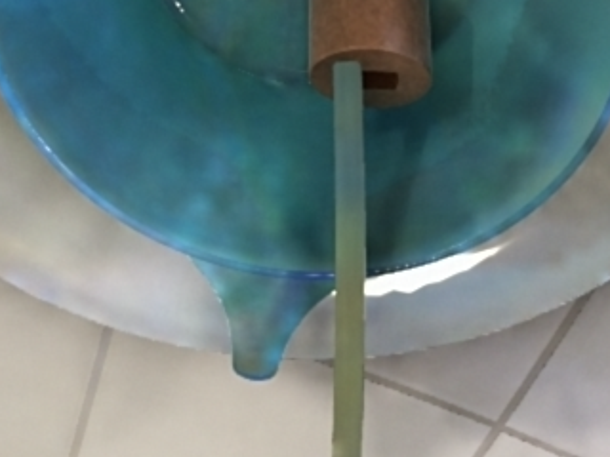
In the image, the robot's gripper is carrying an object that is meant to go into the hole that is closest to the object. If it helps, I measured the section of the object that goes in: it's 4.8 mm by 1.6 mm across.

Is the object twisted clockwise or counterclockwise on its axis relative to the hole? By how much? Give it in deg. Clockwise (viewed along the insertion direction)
Can't tell exactly from this view: somewhere between 3° counterclockwise and 34° counterclockwise. I'd look again from closer, or from another side.
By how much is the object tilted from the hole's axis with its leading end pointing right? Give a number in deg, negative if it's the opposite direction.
-1
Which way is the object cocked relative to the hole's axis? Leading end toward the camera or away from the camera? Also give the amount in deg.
7° toward
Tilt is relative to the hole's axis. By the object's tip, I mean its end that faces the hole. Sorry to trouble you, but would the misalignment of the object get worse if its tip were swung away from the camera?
No
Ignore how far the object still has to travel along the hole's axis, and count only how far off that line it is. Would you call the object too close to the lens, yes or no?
Yes
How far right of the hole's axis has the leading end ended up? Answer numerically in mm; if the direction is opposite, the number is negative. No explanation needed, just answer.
-3.9
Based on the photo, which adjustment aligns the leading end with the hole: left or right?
right
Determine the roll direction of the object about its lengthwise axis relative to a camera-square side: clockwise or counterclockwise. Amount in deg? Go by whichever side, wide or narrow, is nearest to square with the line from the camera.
Unclear from this view: somewhere between 5° clockwise and 26° counterclockwise. I'd look again from closer, or from another side.
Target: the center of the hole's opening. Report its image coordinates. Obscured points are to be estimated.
[370, 80]
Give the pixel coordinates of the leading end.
[347, 63]
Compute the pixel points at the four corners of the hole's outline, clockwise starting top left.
[342, 70], [398, 72], [397, 90], [343, 88]
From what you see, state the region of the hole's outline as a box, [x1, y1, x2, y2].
[342, 70, 398, 90]
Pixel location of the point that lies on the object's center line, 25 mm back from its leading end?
[349, 200]
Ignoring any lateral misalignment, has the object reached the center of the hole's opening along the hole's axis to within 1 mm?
yes
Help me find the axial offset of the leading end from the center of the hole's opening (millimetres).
0.7
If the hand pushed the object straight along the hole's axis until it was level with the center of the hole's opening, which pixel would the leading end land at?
[347, 59]
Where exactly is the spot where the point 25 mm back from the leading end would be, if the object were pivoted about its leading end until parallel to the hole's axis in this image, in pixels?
[346, 193]
